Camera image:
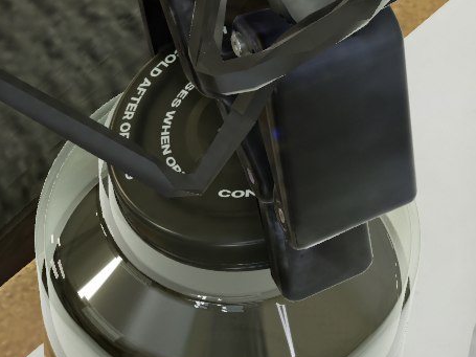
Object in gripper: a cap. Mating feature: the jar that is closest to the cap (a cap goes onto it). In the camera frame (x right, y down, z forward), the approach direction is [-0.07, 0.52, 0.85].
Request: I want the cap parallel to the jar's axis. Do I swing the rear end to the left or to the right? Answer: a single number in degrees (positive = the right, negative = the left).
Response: 16
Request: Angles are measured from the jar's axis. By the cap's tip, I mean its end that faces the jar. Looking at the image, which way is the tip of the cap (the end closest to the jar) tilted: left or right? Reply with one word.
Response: right
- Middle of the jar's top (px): (233, 156)
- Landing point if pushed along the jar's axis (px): (259, 178)
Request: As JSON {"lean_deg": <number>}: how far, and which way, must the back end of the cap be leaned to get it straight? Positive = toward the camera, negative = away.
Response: {"lean_deg": 6}
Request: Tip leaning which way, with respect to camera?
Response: Toward the camera.
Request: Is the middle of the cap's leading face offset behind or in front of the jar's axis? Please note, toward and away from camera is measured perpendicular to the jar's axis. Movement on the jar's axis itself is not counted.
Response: In front
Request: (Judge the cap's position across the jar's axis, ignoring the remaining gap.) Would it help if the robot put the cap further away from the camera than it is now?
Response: Yes
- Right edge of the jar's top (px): (367, 163)
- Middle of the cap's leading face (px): (261, 149)
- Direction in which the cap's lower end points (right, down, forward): [0.20, 0.61, 0.77]
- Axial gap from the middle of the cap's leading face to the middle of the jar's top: 12.2 mm
